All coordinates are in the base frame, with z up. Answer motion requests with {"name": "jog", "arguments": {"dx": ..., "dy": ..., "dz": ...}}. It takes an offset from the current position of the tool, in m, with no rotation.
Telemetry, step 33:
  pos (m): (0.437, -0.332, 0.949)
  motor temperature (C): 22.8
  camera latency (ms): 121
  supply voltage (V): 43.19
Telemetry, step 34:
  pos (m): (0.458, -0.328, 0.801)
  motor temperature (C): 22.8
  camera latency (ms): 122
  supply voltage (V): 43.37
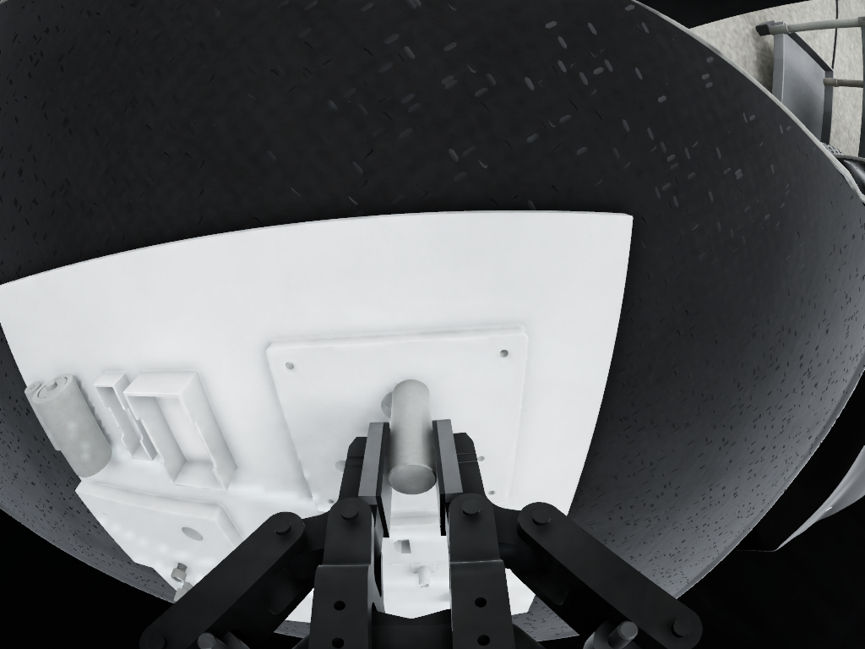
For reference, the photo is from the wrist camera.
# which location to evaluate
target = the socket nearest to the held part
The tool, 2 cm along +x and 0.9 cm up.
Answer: {"name": "jog", "arguments": {"dx": 0.020, "dy": 0.000, "dz": 0.009}}
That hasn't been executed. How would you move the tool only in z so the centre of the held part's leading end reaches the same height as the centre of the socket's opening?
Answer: {"name": "jog", "arguments": {"dx": 0.000, "dy": 0.000, "dz": -0.001}}
